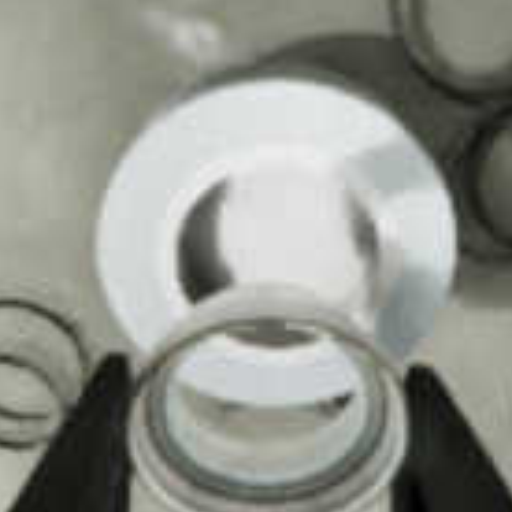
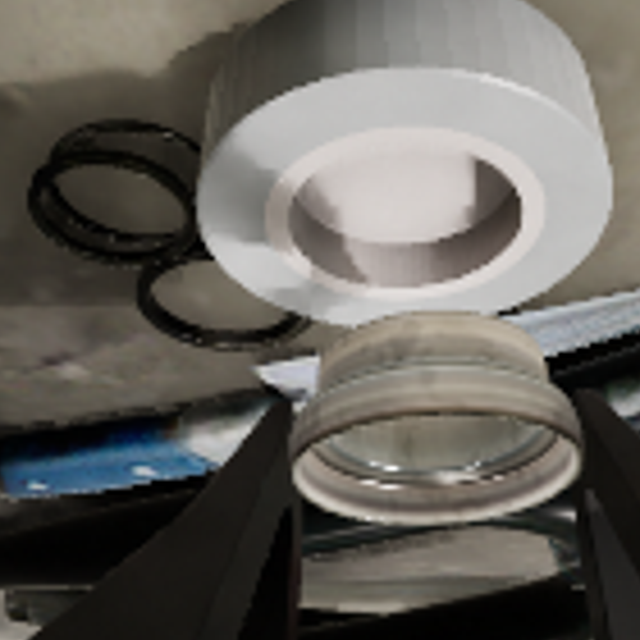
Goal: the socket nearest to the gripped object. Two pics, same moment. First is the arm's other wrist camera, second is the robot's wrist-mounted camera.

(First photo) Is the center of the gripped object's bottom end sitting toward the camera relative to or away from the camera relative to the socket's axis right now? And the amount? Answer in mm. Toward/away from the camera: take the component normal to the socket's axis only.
Away, 4.8 mm
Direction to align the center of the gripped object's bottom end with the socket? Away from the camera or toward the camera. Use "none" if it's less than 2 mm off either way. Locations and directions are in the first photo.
Toward
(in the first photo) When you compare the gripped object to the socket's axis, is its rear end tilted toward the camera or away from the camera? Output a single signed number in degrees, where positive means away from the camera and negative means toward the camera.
1
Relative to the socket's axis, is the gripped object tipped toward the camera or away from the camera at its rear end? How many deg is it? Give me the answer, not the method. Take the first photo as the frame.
Away, 1 deg
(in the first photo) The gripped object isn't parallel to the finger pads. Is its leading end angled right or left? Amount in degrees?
0 deg
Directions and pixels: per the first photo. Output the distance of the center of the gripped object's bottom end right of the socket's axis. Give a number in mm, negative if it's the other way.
-3.0
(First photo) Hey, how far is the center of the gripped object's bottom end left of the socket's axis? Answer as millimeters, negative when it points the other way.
3.0
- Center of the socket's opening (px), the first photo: [278, 262]
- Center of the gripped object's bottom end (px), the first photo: [265, 373]
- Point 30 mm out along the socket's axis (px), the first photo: [283, 342]
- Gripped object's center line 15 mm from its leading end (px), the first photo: [267, 433]
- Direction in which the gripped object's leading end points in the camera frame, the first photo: [0.06, -0.61, 0.79]
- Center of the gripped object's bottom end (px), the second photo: [431, 368]
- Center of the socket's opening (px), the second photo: [405, 223]
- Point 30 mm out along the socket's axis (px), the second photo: [414, 376]
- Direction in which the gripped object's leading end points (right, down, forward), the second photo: [-0.05, -0.75, 0.66]
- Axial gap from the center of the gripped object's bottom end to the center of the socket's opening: 31.5 mm
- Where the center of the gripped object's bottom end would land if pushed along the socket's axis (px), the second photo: [419, 204]
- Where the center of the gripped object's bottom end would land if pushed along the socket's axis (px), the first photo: [264, 284]
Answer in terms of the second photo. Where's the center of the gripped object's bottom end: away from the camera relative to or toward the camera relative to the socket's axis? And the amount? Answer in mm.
Toward, 5.0 mm
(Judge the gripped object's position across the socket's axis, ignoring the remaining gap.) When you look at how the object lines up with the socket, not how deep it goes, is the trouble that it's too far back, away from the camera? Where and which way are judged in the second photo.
No
